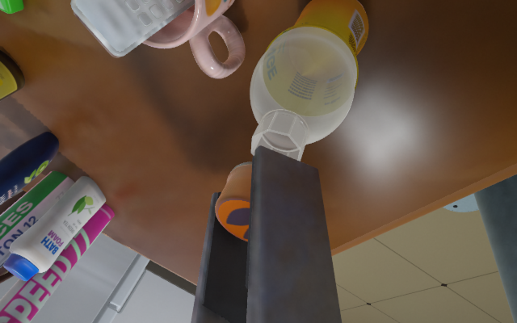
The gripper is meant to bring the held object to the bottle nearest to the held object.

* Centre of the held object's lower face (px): [263, 189]
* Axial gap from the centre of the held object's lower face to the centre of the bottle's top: 24.8 mm
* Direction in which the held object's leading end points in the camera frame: [0.33, -0.64, 0.70]
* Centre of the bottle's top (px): [275, 151]
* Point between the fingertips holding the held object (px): [261, 184]
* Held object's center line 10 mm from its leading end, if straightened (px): [256, 205]
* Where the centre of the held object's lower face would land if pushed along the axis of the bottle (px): [276, 154]

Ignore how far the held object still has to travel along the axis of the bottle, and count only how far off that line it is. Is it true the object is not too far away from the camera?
No
